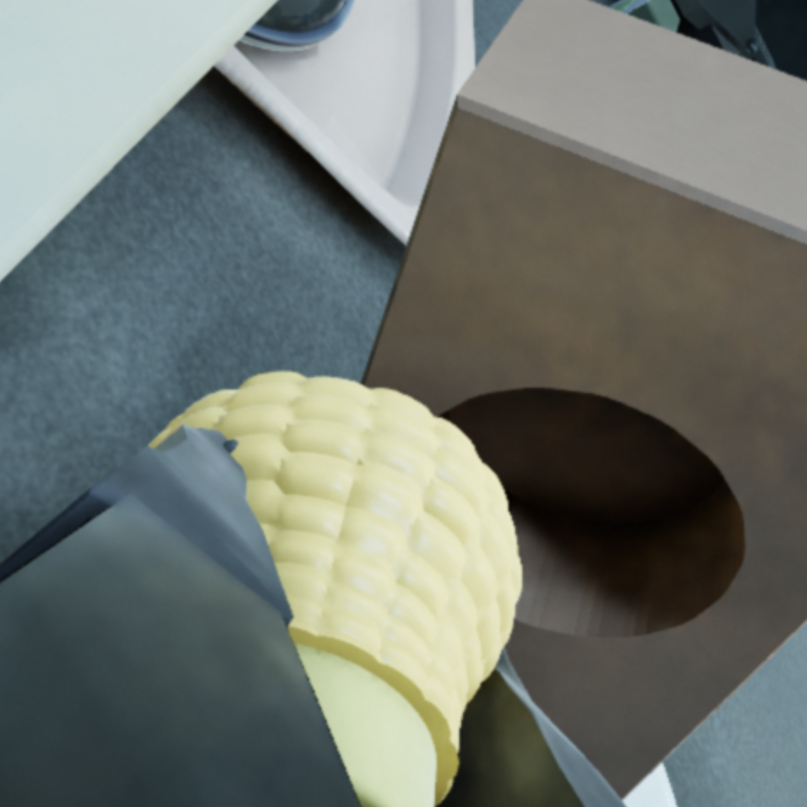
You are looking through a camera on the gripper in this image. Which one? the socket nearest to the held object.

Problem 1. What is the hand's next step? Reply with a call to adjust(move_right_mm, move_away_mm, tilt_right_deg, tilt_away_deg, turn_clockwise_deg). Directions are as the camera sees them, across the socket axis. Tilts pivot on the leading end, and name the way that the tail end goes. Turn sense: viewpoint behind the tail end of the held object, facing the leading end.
adjust(24.5, 8.9, -12, 7, 0)
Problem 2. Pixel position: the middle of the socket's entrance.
(561, 523)
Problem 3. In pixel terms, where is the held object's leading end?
(323, 522)
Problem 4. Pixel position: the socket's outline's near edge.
(622, 402)
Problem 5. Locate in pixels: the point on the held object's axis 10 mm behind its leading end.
(307, 593)
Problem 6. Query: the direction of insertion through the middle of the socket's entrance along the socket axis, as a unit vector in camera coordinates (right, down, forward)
[0.35, -0.59, 0.72]
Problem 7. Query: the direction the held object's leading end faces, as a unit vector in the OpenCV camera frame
[0.14, -0.56, 0.82]
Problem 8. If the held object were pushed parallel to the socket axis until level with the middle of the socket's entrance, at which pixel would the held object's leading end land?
(387, 399)
